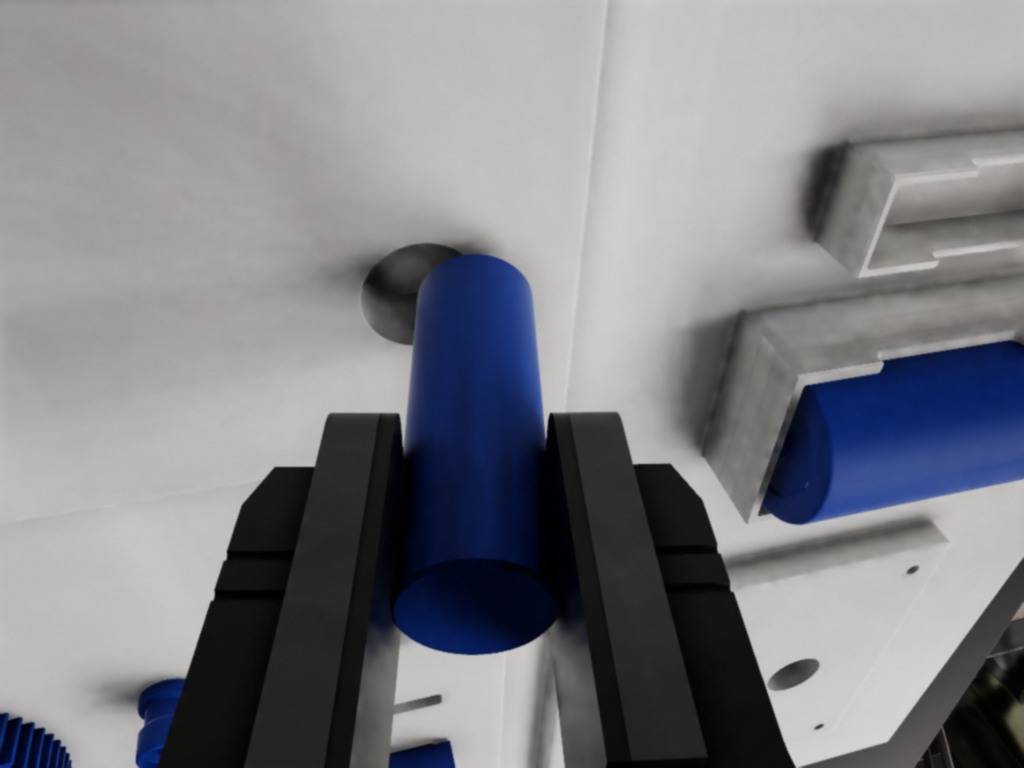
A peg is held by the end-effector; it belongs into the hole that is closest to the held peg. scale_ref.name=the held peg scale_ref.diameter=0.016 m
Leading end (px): [475, 301]
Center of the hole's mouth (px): [421, 297]
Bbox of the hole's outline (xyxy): [361, 244, 479, 345]
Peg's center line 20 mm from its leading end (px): [475, 399]
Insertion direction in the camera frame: [-0.26, -0.63, 0.73]
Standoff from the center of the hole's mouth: 3.0 mm
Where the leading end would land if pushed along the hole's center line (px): [470, 289]

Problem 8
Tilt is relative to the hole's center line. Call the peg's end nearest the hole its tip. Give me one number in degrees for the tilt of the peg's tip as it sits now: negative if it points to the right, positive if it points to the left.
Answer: -13°

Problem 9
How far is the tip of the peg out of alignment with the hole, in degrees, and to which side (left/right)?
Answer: 13 degrees, right

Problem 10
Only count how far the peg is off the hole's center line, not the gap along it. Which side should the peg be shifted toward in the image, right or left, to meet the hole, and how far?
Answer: Left, 6.8 mm
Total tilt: 13°
